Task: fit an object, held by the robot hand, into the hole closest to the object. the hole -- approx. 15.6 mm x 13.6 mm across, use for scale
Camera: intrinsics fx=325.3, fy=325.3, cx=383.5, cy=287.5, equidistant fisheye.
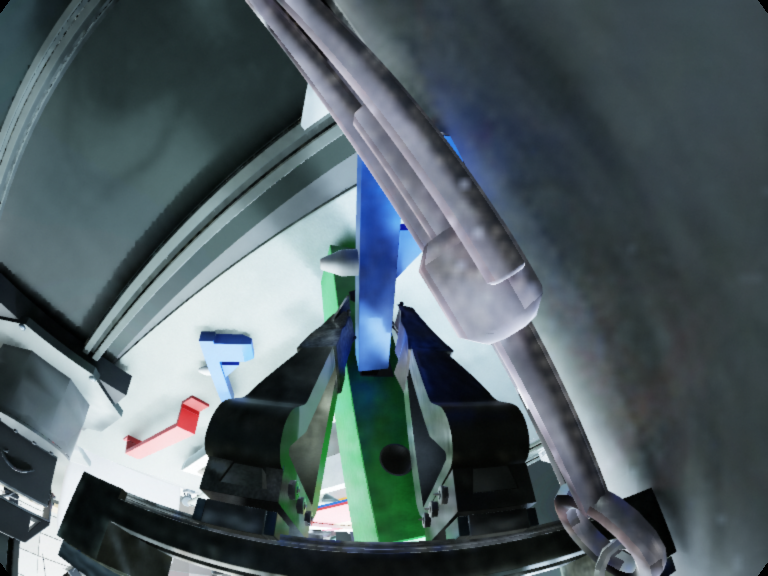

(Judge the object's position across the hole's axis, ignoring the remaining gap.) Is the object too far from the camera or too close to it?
Too close to the camera, by 3.3 mm.
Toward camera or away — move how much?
3.3 mm away from the camera.
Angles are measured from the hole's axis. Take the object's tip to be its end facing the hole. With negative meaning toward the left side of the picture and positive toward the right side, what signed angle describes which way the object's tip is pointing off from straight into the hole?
+15°
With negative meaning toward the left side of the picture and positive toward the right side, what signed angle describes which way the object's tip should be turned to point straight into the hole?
-15°
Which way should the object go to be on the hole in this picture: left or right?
right
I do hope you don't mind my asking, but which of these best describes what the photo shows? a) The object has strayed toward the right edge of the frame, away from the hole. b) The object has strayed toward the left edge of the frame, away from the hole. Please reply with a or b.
b
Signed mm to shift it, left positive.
-2.0 mm
